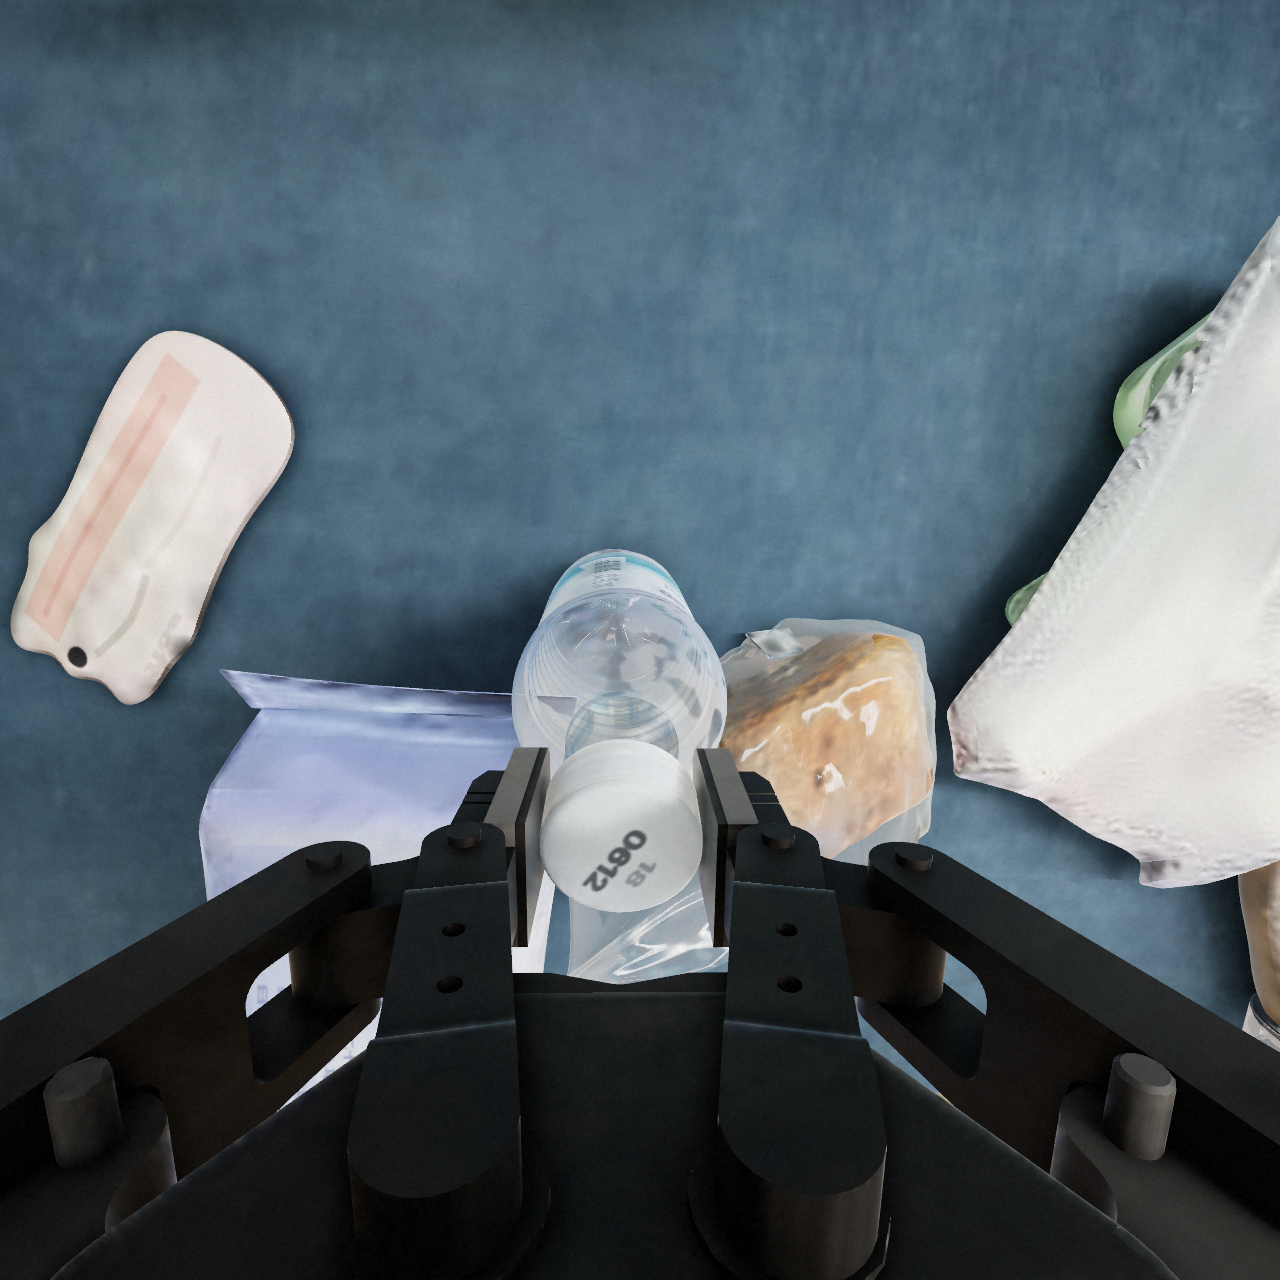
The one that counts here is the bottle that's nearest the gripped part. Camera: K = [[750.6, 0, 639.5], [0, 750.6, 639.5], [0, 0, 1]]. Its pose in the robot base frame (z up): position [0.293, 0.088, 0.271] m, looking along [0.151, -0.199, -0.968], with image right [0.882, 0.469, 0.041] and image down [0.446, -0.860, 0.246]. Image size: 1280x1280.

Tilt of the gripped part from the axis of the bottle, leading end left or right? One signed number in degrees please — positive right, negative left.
+1
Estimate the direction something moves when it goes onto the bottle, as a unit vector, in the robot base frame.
[0.00, 0.00, -1.00]
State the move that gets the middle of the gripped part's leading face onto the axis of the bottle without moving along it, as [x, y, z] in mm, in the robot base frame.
[-1.2, 3.2, 0.0]
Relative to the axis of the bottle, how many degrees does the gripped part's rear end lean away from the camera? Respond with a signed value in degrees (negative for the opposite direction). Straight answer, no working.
+9
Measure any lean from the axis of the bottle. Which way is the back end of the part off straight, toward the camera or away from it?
Away from the camera, by 9°.
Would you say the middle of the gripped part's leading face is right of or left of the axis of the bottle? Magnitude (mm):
left, 1 mm
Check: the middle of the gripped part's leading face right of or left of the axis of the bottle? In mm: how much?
left, 1 mm
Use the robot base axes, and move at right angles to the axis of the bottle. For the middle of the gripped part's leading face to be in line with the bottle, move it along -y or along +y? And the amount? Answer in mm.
+y, 3 mm
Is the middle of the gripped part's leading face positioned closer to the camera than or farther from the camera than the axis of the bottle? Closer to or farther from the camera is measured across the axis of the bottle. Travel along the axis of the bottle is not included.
farther
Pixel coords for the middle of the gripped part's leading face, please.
(621, 800)
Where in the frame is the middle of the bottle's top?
(622, 773)
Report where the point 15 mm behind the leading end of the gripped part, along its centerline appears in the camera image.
(621, 848)
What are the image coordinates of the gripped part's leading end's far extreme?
(624, 860)
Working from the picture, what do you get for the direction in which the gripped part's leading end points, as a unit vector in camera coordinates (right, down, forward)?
[-0.02, -0.40, 0.92]
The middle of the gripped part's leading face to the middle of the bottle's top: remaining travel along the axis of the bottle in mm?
6 mm
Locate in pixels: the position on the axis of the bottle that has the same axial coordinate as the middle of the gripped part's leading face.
(623, 785)
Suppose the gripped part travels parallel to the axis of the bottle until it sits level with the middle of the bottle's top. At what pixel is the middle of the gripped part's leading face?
(620, 788)
